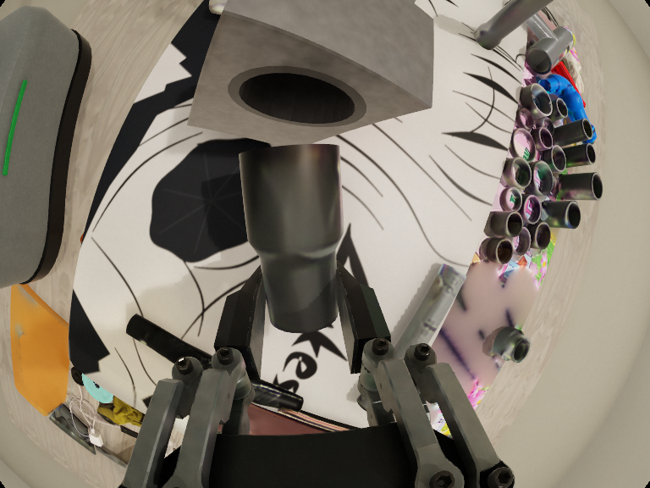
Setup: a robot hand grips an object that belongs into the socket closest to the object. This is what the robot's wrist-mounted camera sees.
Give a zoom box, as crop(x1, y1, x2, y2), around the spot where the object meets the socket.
crop(60, 0, 460, 400)
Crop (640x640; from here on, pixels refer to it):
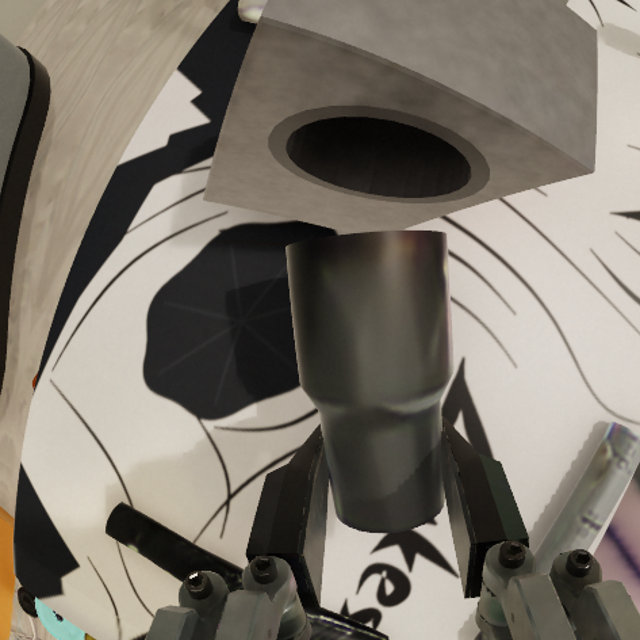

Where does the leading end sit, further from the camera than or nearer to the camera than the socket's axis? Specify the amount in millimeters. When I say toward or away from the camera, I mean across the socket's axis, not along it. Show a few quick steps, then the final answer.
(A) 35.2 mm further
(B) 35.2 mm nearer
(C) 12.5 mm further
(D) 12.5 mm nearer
Leading end at (366, 239), socket at (377, 163)
Gap along the axis ≈ 17.1 mm
Pushed straight in, it lands at (377, 182)
Its miss has a component of 17.9 px further from the camera
Scale that way ≈ 1.43 px/mm
Offset = 17.9 / 1.43 = 12.5 mm
Answer: C

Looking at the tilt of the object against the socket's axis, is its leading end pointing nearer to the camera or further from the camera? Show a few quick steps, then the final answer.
If it were straight, the object would be seen about 76° from end-on
It's seen about 86° from end-on
Its tail end leans 86 - 76 = 10° further from the camera, so its leading end points nearer to the camera
Answer: nearer

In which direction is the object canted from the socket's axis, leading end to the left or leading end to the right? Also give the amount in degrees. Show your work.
Leading end at (366, 239)
50 mm back along its center line: (381, 417)
If it were straight, that would be at (337, 424)
The difference has a component of 44.2 px to the right
At about 3.59 px/mm, that's 44.2 / 3.59 = 12.3 mm
Its tail end leans asin(12.3 / 50) = 14° that way, so its leading end points to the left
Answer: left, 14°
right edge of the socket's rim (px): (468, 182)
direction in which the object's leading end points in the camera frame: [-0.06, -0.96, -0.27]
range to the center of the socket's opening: 11.5 cm
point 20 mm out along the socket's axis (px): (363, 238)
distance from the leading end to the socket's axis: 12.6 mm
